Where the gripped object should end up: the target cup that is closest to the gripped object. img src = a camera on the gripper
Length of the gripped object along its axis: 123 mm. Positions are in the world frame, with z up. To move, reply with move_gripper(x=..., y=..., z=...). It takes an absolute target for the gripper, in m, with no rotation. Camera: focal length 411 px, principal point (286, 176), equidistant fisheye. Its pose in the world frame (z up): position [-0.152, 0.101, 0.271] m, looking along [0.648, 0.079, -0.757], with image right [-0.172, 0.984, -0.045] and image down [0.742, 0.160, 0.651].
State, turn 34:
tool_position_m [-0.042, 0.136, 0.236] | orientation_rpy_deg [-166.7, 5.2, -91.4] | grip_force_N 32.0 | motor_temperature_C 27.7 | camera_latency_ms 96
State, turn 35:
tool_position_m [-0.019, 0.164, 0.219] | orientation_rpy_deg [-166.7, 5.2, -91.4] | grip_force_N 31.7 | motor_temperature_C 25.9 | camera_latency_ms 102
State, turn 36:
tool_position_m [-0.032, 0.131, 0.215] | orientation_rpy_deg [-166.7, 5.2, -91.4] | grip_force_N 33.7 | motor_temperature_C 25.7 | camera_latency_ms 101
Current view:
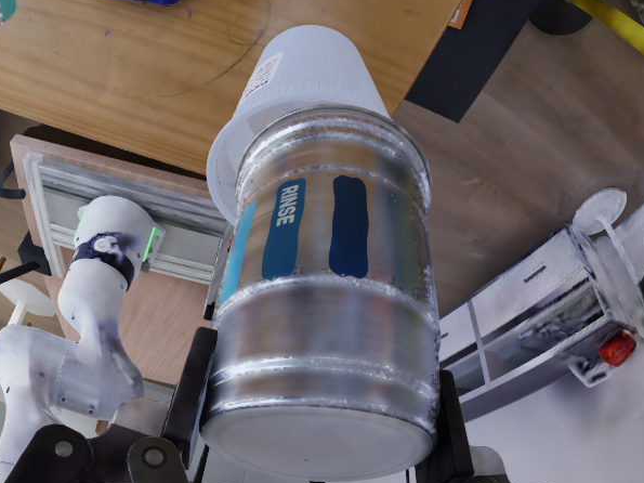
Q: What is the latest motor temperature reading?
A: 25.7 C

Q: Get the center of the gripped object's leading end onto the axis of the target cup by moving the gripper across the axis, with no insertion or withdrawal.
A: move_gripper(x=-0.015, y=0.124, z=0.215)

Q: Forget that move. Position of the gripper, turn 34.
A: [-0.042, 0.136, 0.236]

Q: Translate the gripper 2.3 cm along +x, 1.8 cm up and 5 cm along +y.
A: move_gripper(x=-0.009, y=0.181, z=0.233)
